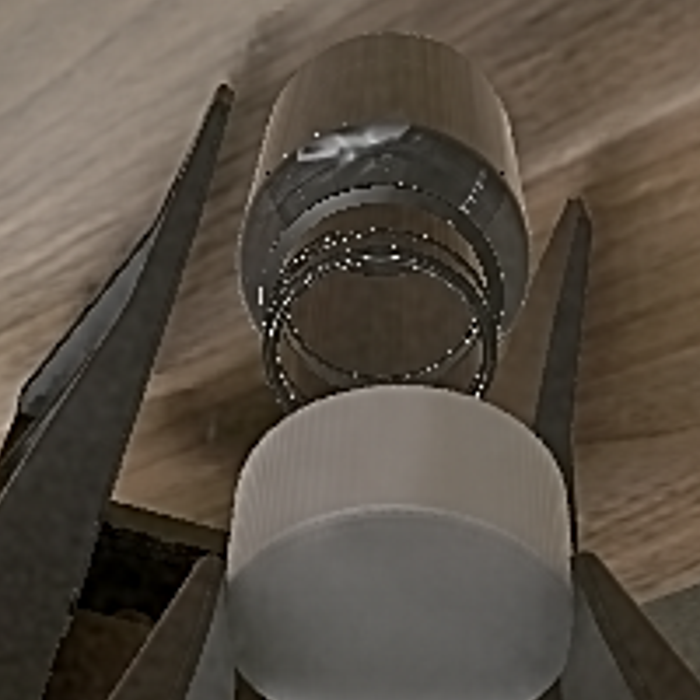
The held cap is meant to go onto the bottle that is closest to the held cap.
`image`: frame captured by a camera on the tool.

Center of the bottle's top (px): [378, 359]
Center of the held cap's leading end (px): [399, 513]
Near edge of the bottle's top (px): [381, 248]
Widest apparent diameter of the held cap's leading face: 331 px
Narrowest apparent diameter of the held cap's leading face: 235 px
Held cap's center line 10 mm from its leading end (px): [398, 577]
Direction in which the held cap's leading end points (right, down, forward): [0.07, -0.73, 0.68]
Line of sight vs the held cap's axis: 44°
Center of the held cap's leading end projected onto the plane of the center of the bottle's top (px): [402, 332]
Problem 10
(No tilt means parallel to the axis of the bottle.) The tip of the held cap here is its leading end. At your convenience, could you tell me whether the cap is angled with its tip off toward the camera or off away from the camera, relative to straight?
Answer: Toward
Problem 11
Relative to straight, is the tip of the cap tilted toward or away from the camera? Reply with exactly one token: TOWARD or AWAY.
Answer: TOWARD
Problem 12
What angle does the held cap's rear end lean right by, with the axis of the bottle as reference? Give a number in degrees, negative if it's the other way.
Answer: 0
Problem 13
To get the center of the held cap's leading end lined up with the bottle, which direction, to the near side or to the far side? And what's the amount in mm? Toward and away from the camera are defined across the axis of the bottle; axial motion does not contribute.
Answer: Far side, 4 mm
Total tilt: 9°
